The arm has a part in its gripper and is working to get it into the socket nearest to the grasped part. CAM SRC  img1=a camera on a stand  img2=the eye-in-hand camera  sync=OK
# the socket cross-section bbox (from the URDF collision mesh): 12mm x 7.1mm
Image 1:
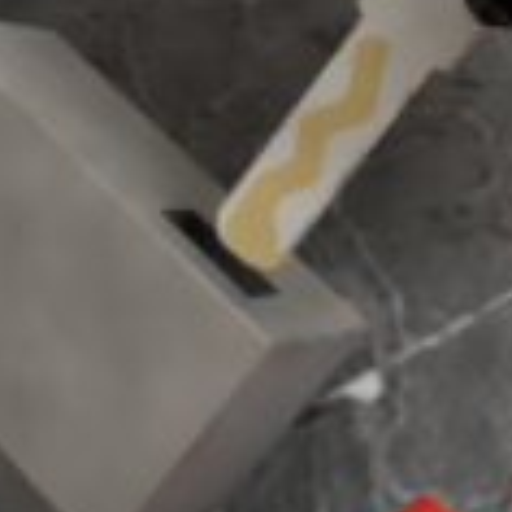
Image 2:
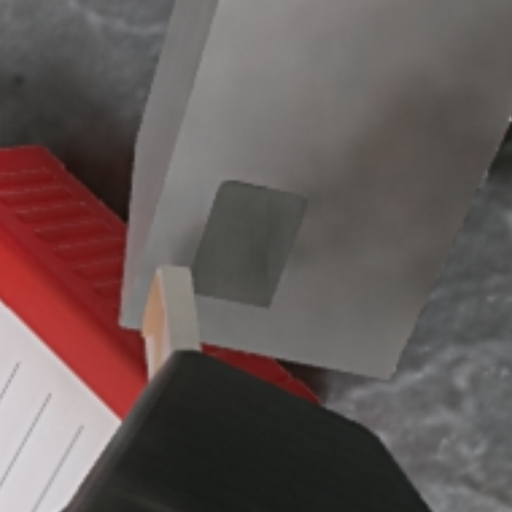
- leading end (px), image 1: (239, 256)
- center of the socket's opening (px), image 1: (219, 251)
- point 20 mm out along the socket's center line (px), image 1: (355, 74)
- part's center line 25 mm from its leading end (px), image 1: (420, 17)
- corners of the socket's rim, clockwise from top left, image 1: (156, 208), (192, 208), (282, 294), (249, 297)
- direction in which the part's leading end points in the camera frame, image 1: [-0.57, 0.78, 0.25]
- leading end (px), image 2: (164, 288)
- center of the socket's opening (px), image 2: (245, 245)
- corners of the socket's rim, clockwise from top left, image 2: (221, 177), (311, 196), (268, 309), (183, 291)
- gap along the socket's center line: 3 mm
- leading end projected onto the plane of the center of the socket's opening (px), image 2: (166, 265)
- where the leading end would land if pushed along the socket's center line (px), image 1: (220, 280)
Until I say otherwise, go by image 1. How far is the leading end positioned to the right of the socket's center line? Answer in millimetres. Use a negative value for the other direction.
+2
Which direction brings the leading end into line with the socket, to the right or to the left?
left
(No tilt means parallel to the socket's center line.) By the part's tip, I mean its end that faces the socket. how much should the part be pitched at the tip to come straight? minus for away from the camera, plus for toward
-6.6°
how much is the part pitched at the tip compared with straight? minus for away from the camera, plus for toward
+6.6°
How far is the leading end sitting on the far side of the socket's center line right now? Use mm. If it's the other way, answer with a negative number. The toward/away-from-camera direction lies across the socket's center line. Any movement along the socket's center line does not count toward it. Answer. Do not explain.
-6
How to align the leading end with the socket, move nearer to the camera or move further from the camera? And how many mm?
further, 6 mm
